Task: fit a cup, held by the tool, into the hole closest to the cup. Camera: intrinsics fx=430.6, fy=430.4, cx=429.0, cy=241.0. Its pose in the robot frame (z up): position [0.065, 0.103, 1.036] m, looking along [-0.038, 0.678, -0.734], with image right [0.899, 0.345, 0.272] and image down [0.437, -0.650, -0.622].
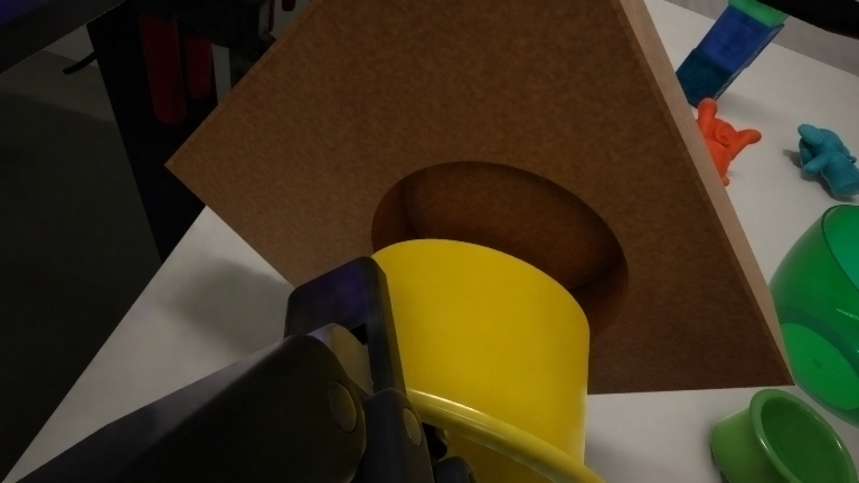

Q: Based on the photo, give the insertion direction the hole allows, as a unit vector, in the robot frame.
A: [0.00, 1.00, 0.00]

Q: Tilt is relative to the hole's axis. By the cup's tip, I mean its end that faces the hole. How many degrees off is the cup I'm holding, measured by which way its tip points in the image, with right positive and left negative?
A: -4°

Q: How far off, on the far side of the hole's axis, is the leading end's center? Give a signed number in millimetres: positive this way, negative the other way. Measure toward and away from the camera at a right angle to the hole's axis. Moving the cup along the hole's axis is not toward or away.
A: 10.7

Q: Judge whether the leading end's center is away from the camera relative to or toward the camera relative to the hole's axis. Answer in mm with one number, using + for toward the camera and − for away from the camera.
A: -10.7

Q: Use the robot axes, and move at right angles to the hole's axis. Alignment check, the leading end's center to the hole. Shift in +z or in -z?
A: +z

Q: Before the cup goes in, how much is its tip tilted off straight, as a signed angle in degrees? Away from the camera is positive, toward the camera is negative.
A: -7°

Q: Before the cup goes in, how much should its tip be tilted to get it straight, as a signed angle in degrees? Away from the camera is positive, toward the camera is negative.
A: +7°

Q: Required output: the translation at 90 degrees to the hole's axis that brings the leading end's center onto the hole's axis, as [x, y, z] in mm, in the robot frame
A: [-0.2, 0.0, 10.8]
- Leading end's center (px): (469, 309)
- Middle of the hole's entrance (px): (487, 272)
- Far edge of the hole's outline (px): (463, 338)
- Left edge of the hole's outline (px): (371, 229)
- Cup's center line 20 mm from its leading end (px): (451, 369)
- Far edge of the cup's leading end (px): (453, 353)
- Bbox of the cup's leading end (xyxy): [366, 235, 586, 364]
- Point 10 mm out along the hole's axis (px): (478, 297)
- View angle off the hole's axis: 48 degrees
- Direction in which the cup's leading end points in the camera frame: [0.30, -0.74, 0.60]
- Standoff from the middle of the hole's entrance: 7.4 mm
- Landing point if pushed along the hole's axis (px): (475, 292)
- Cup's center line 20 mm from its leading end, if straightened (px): (448, 364)
